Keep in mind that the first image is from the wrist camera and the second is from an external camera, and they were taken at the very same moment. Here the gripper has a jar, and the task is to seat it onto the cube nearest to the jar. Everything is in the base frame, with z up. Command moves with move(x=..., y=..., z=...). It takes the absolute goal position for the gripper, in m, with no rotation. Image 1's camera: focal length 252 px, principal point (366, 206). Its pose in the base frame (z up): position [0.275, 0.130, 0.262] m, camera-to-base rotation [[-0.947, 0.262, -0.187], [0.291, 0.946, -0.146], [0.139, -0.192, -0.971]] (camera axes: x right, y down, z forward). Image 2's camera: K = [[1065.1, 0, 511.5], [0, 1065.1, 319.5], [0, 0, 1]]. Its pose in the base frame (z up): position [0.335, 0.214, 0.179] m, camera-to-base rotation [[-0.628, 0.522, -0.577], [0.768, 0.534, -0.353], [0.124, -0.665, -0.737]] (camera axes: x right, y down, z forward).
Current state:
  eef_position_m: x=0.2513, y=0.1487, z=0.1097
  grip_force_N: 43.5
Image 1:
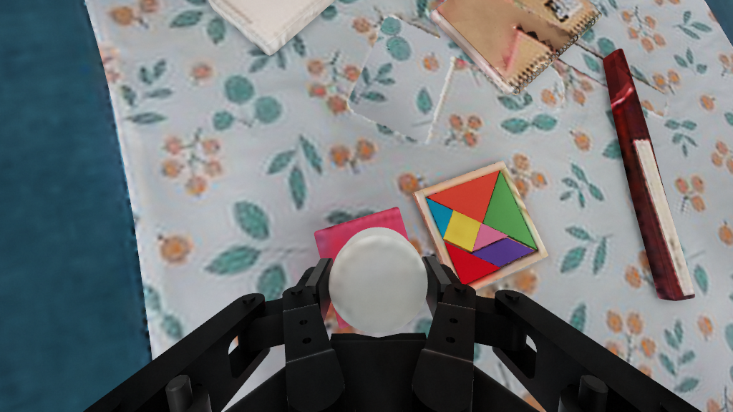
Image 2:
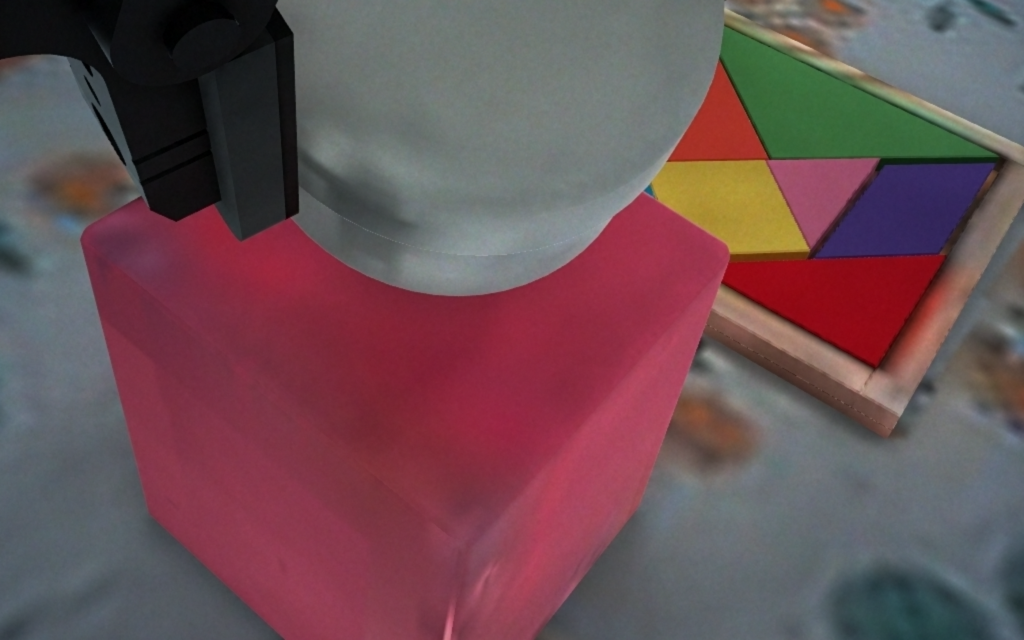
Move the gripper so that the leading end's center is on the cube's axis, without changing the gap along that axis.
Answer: move(x=0.2516, y=0.1484, z=0.1097)
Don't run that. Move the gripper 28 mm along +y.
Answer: move(x=0.2513, y=0.1767, z=0.1097)
